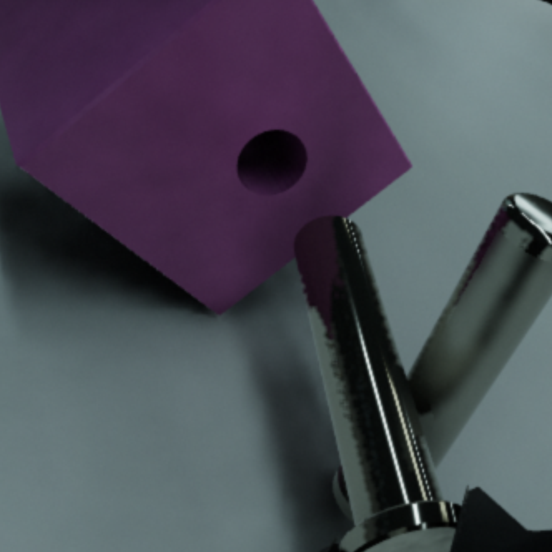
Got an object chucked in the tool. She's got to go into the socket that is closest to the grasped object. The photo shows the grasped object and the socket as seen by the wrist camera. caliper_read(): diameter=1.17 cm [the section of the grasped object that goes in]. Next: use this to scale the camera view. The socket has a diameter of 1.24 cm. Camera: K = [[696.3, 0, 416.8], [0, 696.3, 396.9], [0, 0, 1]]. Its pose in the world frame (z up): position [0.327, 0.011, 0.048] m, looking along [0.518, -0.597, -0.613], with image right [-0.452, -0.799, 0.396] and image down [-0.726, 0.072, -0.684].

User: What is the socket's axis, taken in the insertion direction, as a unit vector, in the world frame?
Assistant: [1.00, 0.00, 0.00]

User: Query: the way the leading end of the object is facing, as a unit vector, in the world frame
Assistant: [0.98, -0.19, 0.10]

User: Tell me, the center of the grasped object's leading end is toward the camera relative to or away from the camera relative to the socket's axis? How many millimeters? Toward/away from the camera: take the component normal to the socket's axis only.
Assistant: Away, 7.7 mm

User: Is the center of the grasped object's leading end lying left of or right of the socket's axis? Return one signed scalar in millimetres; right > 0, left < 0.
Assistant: 1.0

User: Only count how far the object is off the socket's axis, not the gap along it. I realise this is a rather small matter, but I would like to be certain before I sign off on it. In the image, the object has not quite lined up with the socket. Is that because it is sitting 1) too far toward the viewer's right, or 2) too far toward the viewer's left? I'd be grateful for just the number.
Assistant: 1

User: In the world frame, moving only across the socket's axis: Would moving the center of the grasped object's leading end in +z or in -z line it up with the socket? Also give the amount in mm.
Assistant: +z, 4.8 mm

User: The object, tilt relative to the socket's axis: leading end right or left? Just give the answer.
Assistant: Right
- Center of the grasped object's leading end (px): [327, 239]
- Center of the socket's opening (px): [272, 163]
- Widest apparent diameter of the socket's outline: 73 px
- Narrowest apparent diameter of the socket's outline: 62 px
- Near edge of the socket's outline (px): [255, 136]
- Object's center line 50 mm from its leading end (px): [396, 498]
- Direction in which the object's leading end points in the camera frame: [-0.25, -0.79, 0.56]
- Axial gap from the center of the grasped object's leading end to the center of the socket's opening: 14.0 mm
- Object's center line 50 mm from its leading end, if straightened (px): [474, 471]
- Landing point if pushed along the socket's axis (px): [297, 191]
